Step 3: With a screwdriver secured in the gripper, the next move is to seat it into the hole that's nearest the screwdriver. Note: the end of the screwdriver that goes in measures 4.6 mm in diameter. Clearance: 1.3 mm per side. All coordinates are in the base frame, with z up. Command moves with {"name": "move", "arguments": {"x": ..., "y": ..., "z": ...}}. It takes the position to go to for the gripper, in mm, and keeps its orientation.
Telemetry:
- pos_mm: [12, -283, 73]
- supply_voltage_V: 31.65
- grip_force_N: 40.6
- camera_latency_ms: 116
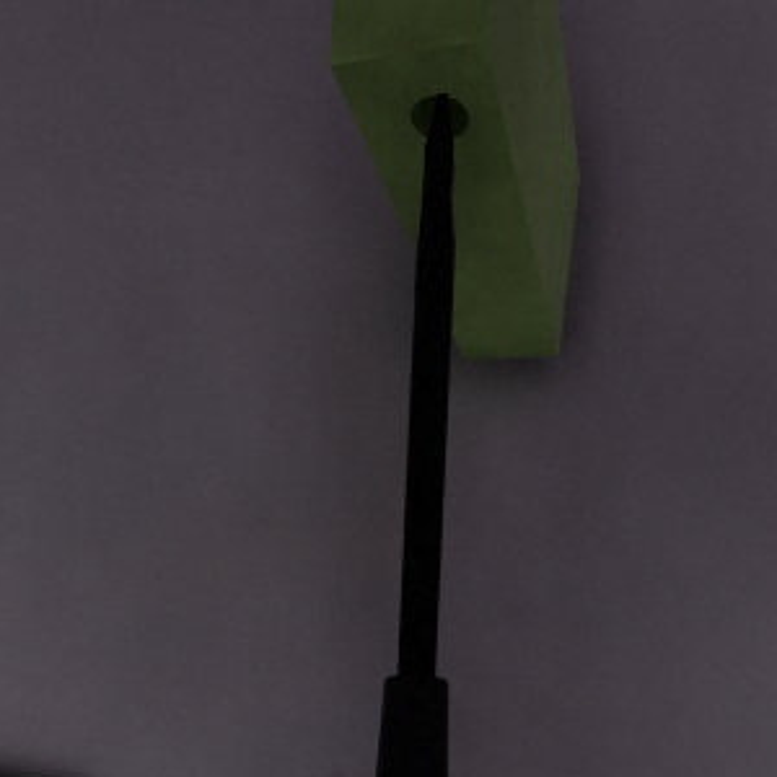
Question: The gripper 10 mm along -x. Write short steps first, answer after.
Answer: Now at [12, -283, 73]
Move by [-10, 0, 0]
x: 12 - 10 = 2
y: -283 + 0 = -283
z: 73 + 0 = 73
So: {"name": "move", "arguments": {"x": 2, "y": -283, "z": 73}}
